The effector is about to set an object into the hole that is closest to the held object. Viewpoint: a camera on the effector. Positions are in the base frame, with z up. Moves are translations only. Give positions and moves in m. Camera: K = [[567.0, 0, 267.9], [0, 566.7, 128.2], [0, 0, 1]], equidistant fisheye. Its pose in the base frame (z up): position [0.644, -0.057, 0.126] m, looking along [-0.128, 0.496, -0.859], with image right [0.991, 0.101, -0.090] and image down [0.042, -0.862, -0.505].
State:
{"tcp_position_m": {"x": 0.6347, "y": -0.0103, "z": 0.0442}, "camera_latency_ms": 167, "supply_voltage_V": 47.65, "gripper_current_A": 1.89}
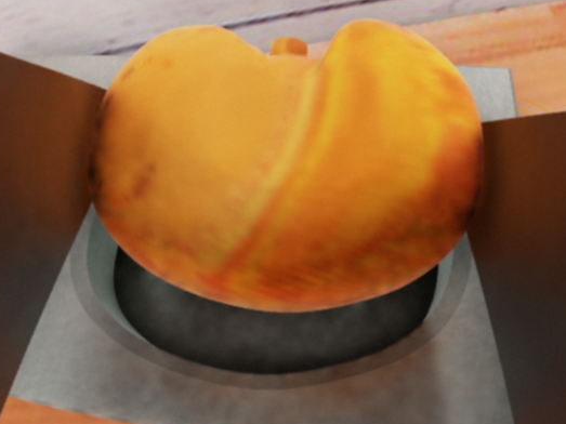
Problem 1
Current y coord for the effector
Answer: -0.0103 m
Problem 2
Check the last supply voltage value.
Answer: 47.65 V
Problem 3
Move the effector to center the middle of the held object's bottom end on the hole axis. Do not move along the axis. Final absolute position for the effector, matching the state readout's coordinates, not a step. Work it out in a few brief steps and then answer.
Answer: Now at {"x": 0.6347, "y": -0.0103, "z": 0.0442}
Move by {"x": -0.0033, "y": -0.0080, "z": 0.0000}
x: 0.6347 - 0.0033 = 0.6314
y: -0.0103 - 0.0080 = -0.0183
z: 0.0442 + 0.0000 = 0.0442
Final answer: {"x": 0.6314, "y": -0.0183, "z": 0.0442}
